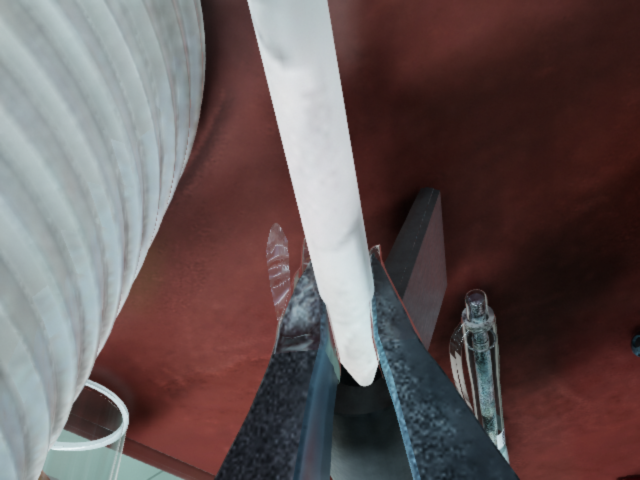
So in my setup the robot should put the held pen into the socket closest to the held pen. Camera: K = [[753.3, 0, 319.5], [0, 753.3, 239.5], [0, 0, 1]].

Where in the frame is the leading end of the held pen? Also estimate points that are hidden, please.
[365, 379]
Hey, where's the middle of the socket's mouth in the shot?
[358, 361]
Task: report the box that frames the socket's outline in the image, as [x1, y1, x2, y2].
[329, 337, 388, 386]
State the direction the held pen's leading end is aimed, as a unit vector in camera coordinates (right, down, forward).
[0.16, 0.70, 0.70]
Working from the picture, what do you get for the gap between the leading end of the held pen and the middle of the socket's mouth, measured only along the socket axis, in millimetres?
2.4 mm
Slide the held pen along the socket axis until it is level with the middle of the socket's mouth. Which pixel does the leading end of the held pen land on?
[366, 385]
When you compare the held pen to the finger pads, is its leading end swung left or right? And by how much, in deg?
0.0°
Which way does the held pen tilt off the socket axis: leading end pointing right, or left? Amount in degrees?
left, 0.4°
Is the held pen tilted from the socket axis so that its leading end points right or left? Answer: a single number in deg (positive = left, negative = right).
0.4
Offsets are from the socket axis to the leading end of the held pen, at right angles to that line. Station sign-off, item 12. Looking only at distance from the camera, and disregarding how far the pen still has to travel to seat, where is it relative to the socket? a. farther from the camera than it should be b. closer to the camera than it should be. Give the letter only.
b
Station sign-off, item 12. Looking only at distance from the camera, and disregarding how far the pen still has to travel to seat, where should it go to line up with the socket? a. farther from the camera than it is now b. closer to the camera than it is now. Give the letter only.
a
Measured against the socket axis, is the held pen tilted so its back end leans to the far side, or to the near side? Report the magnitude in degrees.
near side, 0.6°
